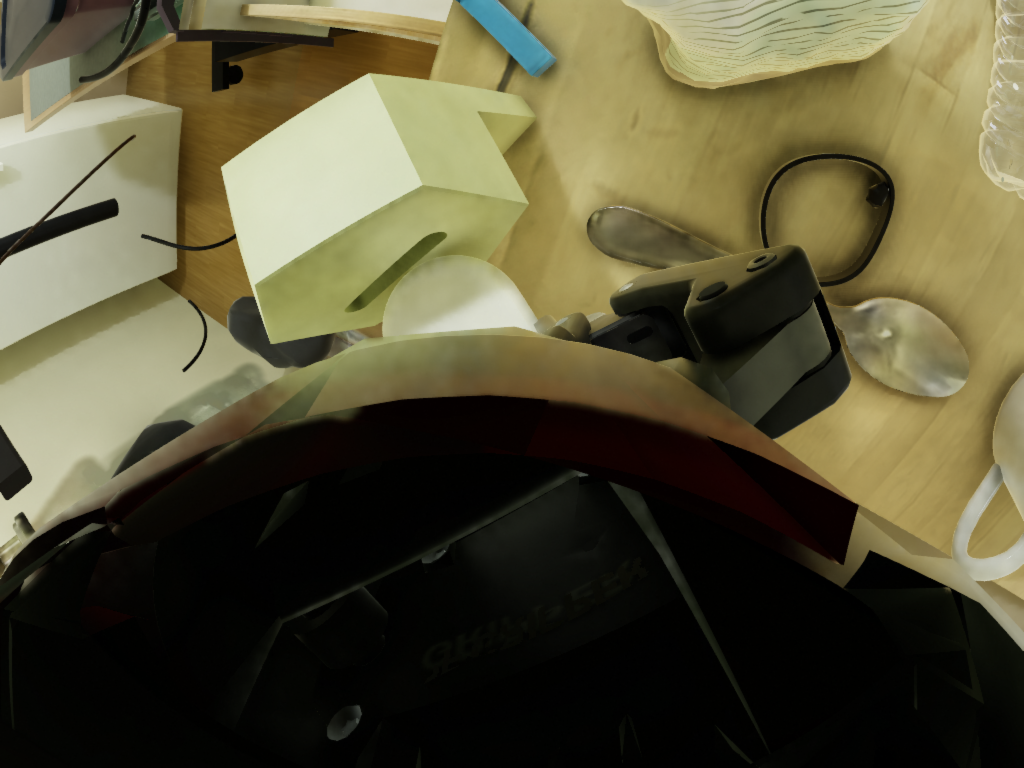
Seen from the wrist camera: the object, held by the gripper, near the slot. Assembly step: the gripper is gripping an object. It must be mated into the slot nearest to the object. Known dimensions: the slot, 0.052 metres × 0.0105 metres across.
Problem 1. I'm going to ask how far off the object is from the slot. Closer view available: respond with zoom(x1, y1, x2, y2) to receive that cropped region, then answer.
zoom(280, 60, 570, 350)
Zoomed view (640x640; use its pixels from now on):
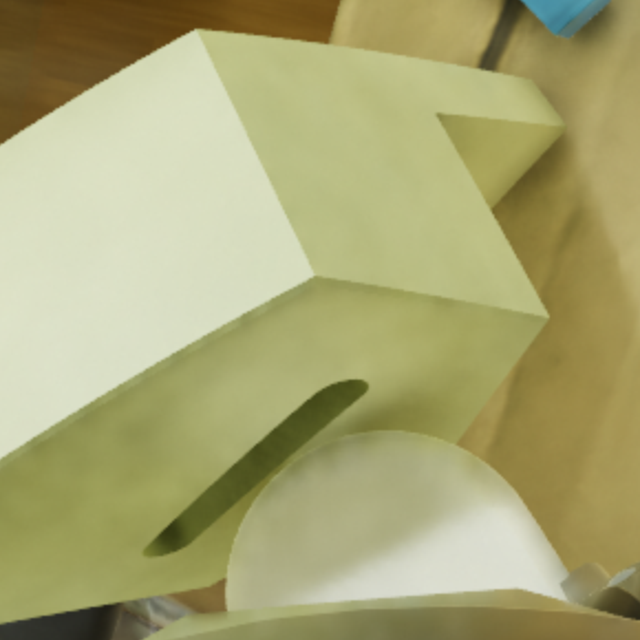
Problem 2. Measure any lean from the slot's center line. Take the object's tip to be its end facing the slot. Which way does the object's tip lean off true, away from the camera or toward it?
Toward
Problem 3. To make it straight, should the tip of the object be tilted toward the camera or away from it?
The tip should be tilted 13° away from the camera.
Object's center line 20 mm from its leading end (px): [367, 567]
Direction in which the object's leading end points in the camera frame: [-0.54, -0.82, -0.18]
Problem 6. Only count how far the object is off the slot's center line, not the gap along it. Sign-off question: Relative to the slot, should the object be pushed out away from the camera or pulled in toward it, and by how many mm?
In toward the camera, 1.5 mm
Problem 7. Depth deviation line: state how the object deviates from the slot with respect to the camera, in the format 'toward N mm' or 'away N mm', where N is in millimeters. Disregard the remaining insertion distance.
away 1.5 mm
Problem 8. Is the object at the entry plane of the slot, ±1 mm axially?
Yes
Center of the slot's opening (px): [245, 475]
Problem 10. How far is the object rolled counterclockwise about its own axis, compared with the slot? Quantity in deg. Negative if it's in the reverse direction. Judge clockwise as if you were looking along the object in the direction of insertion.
-29
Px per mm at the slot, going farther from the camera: 2.3
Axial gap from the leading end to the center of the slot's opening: 0.5 mm
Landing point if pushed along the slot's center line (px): [295, 456]
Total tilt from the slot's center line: 16°
